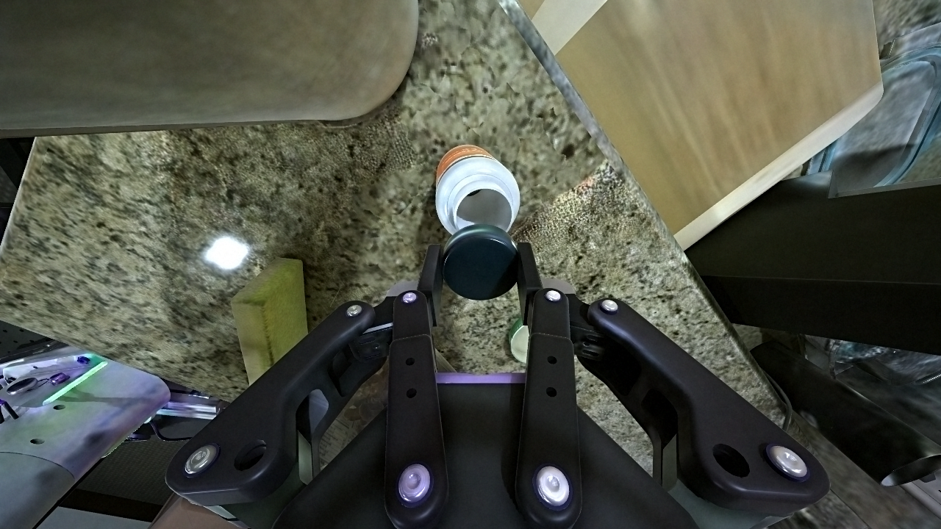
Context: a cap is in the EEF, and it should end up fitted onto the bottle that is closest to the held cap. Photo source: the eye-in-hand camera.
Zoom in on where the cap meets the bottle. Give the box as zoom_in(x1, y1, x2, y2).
zoom_in(380, 130, 610, 360)
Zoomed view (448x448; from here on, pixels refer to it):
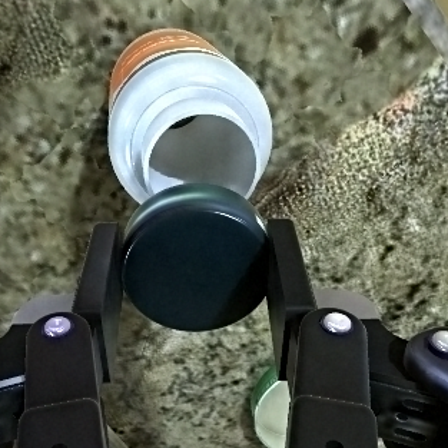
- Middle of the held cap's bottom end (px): (195, 247)
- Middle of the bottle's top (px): (202, 169)
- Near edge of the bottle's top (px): (184, 112)
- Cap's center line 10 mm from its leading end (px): (196, 268)
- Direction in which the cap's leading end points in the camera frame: [-0.01, -0.56, 0.83]
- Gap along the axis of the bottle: 5 mm
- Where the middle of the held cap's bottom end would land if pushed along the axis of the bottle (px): (193, 239)

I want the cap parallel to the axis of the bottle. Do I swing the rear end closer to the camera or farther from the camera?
Closer

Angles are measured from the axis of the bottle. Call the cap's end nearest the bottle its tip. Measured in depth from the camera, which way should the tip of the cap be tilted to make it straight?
Away from the camera

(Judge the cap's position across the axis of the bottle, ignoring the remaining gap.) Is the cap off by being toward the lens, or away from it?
Away from the lens, 19 mm.

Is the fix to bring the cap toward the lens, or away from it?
Toward the lens, 19 mm.

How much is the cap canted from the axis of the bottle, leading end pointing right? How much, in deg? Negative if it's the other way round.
6.7

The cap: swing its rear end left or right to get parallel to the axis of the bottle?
Right

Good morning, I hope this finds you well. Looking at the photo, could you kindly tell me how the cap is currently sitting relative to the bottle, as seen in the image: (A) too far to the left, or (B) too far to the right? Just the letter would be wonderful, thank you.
A

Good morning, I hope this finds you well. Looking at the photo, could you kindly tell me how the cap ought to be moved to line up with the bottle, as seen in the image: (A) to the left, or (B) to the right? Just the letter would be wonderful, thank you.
B
